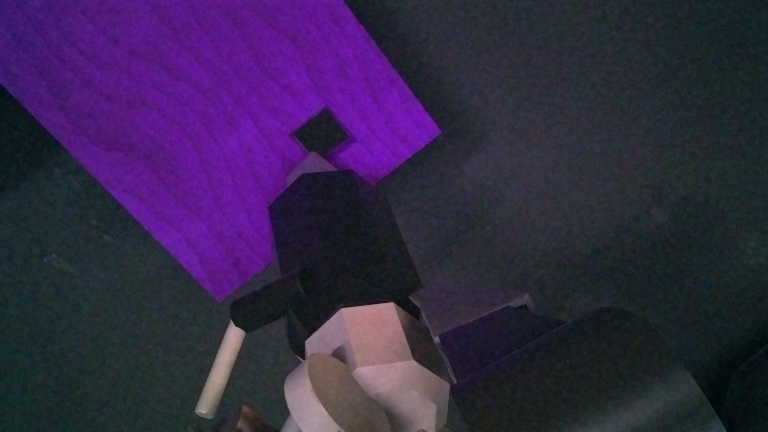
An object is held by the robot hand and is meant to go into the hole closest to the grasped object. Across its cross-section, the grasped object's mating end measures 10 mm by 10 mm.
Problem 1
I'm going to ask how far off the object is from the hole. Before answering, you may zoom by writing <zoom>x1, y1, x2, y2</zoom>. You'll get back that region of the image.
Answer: <zoom>210, 50, 410, 250</zoom>
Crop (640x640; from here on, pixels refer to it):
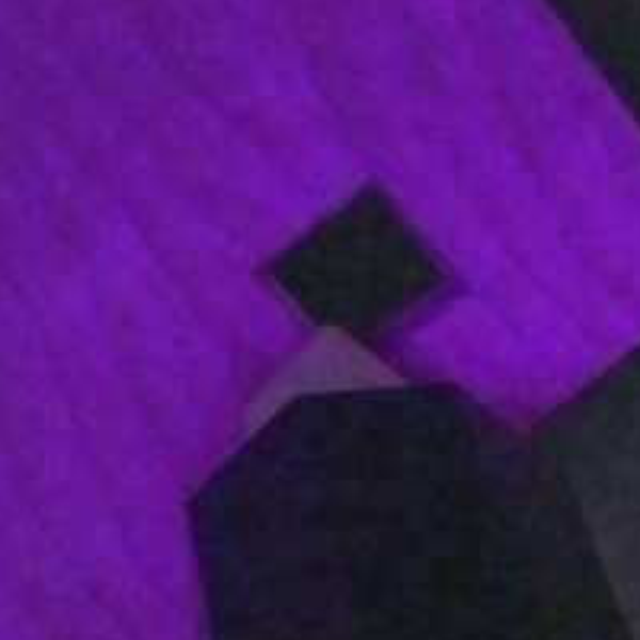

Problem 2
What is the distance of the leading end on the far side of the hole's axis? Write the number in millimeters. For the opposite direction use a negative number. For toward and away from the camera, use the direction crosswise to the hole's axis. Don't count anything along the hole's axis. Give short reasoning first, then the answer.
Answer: Leading end at (326, 379), hole at (360, 285)
Gap along the axis ≈ 3.5 mm
Pushed straight in, it lands at (322, 364)
Its miss has a component of 64.8 px further from the camera
Scale that way ≈ 12.26 px/mm
Offset = 64.8 / 12.26 = 5.3 mm
=> 5.3

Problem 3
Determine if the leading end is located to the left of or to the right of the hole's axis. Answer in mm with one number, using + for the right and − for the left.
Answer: -4.6

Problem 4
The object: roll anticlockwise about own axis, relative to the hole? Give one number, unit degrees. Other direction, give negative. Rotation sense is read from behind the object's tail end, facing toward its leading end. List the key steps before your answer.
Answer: Across its leading end, its midline runs from (290, 415) to (363, 343)
Matched to the hole, that would run from (284, 409) to (368, 349)
So it's rolled about 9° anticlockwise
=> 9

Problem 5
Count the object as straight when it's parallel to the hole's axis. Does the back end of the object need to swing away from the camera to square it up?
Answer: No

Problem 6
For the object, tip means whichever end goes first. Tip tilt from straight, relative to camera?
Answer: 11° toward the camera.

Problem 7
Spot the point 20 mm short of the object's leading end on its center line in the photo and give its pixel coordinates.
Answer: (367, 517)

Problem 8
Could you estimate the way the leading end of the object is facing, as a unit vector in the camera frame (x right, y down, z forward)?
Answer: [-0.21, -0.53, 0.82]

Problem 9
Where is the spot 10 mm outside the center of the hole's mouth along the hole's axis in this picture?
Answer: (374, 325)

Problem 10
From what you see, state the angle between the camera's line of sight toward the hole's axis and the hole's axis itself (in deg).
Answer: 18

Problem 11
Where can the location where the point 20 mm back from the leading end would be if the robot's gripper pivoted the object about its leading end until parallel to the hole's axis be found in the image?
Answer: (353, 472)
